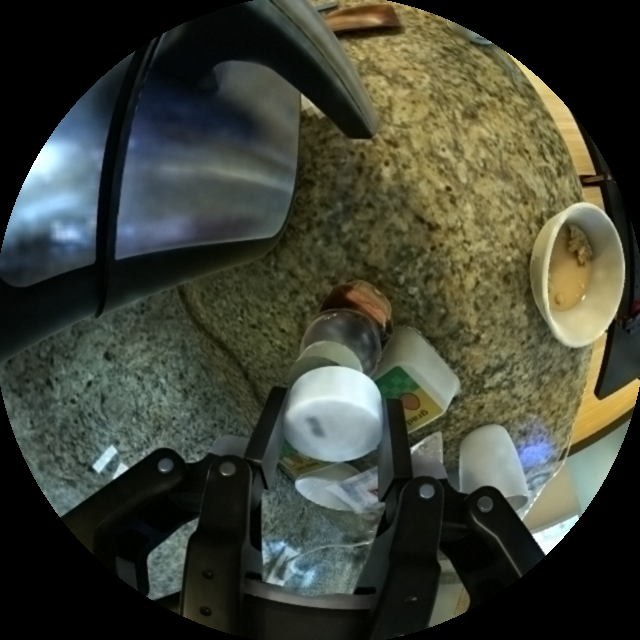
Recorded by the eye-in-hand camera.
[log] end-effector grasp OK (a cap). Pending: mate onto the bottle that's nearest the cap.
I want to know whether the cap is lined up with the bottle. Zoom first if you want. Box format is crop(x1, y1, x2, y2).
crop(280, 280, 450, 450)
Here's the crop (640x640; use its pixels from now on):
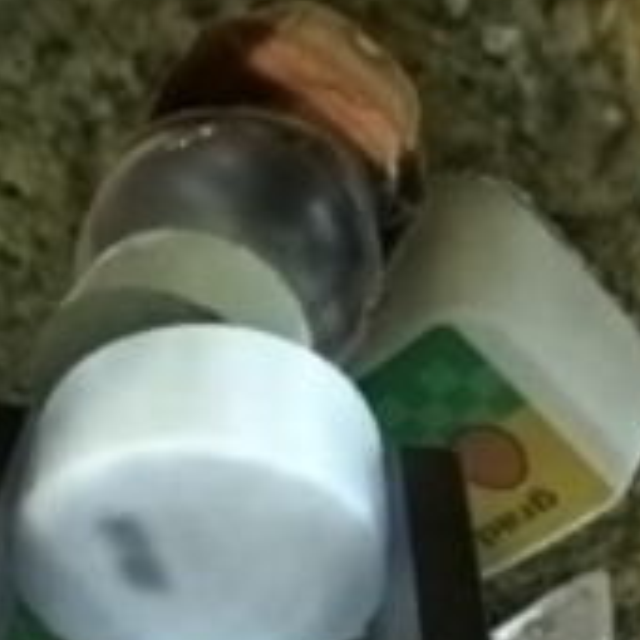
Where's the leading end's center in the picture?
[207, 466]
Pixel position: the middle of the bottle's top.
[154, 404]
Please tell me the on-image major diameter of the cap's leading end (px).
344
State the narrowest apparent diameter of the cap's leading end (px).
253
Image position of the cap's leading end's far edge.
[153, 568]
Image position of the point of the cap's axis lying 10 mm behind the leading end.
[202, 525]
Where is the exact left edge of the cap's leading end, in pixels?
[42, 411]
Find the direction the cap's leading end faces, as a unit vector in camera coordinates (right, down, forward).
[0.11, -0.35, 0.93]
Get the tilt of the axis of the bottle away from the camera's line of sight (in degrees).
43
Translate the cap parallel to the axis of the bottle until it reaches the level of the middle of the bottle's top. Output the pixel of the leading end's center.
[228, 417]
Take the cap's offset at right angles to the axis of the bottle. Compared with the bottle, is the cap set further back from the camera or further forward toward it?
Further forward
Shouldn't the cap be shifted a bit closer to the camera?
No
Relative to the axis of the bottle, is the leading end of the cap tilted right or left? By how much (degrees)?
12 deg left
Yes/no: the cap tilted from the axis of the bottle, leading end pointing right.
No
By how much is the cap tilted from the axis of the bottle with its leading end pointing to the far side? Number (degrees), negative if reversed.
5
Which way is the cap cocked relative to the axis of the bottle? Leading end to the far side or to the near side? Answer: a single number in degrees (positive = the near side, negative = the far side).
-5
